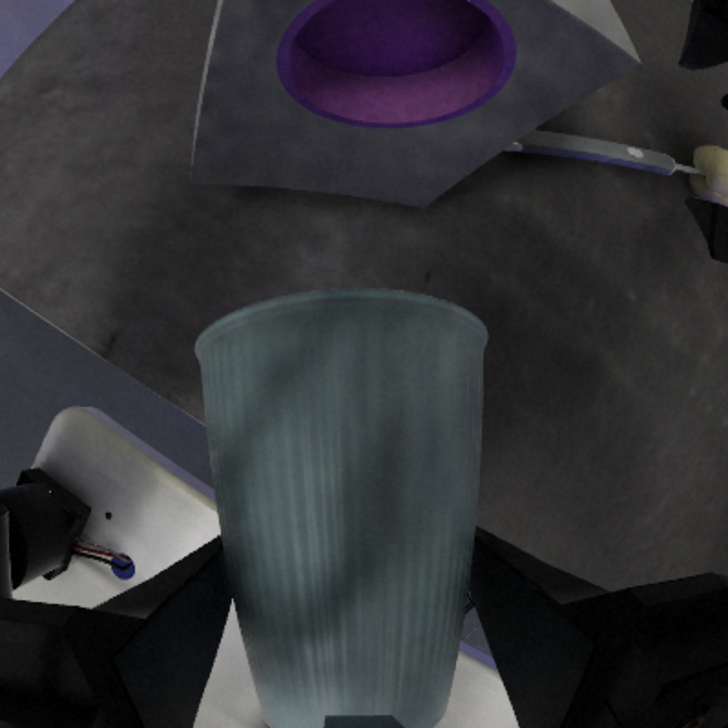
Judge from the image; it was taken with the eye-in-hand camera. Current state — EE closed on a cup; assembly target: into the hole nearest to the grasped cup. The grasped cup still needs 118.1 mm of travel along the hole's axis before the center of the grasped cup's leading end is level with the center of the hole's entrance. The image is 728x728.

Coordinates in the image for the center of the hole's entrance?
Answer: (396, 64)
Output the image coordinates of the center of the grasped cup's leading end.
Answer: (339, 345)
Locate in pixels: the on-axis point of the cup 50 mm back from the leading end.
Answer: (347, 521)
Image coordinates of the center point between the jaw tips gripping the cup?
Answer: (347, 545)
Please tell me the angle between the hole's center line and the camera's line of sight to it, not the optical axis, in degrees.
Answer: 45.6°
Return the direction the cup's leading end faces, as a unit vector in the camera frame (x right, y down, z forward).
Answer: [-0.04, -1.00, 0.03]
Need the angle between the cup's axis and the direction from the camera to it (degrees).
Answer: 72.9°
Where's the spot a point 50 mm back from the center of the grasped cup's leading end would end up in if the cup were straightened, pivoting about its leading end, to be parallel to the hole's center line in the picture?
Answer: (347, 518)
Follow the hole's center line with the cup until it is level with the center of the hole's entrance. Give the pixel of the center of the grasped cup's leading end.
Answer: (325, 47)
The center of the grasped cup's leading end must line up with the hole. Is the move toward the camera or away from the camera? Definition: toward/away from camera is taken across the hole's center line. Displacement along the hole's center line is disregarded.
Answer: away
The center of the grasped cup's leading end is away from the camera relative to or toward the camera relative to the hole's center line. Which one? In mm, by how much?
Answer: toward, 12.7 mm
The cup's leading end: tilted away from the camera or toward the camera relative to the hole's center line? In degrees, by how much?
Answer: away, 7.7°
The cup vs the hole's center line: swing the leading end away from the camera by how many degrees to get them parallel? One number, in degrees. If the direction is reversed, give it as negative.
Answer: -7.7
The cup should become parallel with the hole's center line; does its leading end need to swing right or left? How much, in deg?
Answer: right, 0.6°
